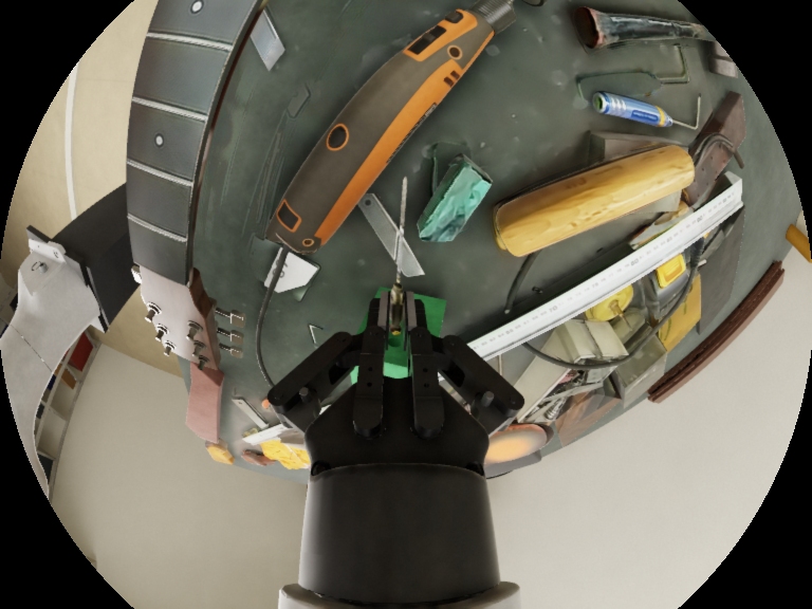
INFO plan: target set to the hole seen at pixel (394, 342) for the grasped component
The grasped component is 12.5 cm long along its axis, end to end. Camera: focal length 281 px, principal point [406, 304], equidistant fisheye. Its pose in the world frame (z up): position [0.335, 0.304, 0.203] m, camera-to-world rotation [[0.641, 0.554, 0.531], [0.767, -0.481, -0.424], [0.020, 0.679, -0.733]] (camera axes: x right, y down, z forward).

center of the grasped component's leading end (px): [395, 332]
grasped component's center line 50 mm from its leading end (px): [397, 285]
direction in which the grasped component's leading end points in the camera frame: [-0.06, 0.67, 0.74]
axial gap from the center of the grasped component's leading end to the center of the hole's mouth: 1.0 mm
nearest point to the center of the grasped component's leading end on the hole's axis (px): [394, 341]
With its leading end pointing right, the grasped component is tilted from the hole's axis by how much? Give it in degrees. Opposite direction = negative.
0
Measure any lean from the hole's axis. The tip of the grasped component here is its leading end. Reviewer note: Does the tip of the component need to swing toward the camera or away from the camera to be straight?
The tip needs to swing 5° toward the camera.
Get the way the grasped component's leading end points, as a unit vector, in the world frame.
[0.72, -0.69, -0.08]
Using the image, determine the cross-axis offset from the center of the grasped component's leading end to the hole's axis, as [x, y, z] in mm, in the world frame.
[-0.3, -0.3, 9.6]
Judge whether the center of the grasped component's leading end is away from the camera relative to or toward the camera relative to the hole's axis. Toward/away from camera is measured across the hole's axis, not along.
away
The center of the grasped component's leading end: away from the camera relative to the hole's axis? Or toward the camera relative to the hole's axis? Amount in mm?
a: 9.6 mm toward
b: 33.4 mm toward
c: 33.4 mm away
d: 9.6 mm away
d
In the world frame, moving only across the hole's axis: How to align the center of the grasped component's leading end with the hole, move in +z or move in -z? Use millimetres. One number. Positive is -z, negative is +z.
-9.6
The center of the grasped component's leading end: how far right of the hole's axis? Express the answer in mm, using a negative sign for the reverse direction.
0.1
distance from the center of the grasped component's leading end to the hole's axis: 9.6 mm
